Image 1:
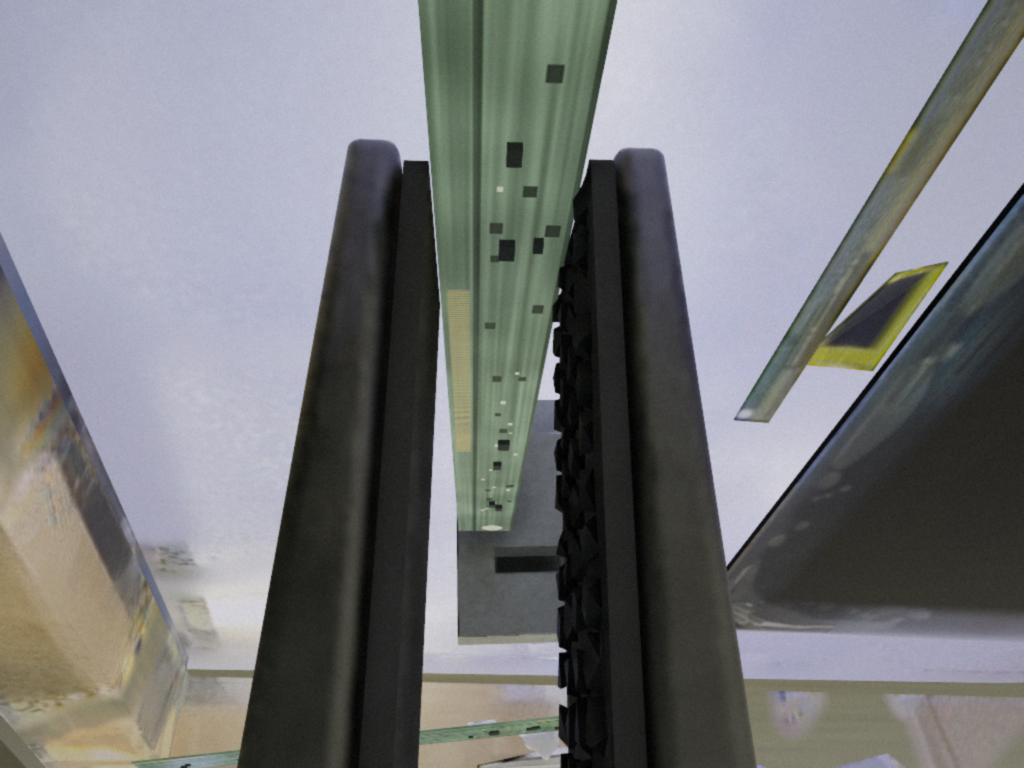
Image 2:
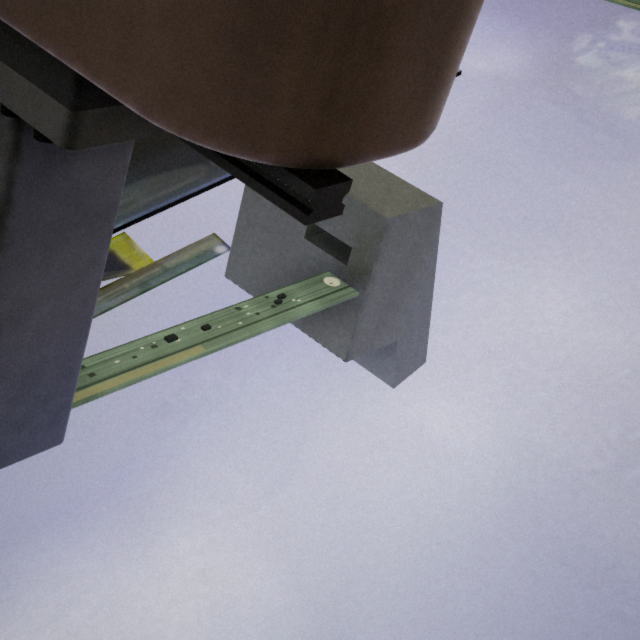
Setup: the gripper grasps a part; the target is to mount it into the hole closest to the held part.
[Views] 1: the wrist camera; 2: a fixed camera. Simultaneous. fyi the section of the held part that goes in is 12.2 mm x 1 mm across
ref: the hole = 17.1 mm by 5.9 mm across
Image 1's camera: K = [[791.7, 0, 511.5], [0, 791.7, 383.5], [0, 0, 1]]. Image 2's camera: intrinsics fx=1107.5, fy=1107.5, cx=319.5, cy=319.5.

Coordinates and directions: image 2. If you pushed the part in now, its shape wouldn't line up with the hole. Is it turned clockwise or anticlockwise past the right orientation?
It's turned clockwise past it.
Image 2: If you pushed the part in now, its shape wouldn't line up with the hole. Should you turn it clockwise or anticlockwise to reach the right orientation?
Turn it anticlockwise.
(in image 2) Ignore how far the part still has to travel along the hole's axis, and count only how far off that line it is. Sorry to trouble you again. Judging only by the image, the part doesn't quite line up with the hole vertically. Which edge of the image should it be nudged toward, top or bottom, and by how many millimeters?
Top, 12.1 mm
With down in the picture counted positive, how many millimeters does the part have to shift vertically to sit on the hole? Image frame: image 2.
-12.1 mm
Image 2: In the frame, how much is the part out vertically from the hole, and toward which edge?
12.1 mm, toward the bottom edge
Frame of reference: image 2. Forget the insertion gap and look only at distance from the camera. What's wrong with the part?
Too close to the camera.
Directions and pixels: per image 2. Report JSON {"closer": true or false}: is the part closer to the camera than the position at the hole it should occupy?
{"closer": true}
